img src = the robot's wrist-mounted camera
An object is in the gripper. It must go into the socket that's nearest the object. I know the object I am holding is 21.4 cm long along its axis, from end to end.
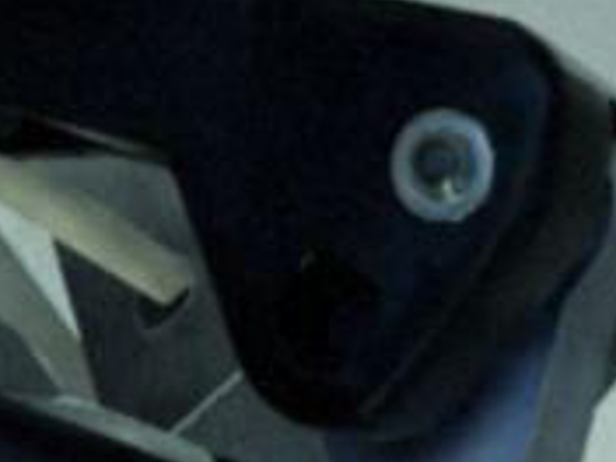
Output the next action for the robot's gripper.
Swing the object's back end 3 deg down in the image, pivoting on its leading end. Shift the object 2.0 mm down in the image and 5.0 mm away from the camera. Then push it straight in.
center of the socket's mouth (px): (163, 296)
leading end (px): (172, 282)
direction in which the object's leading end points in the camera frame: [0.66, 0.54, 0.52]
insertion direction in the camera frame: [0.70, 0.50, 0.51]
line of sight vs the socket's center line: 52 deg
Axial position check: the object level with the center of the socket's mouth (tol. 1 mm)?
no
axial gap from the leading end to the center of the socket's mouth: 3.7 mm
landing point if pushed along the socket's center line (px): (194, 294)
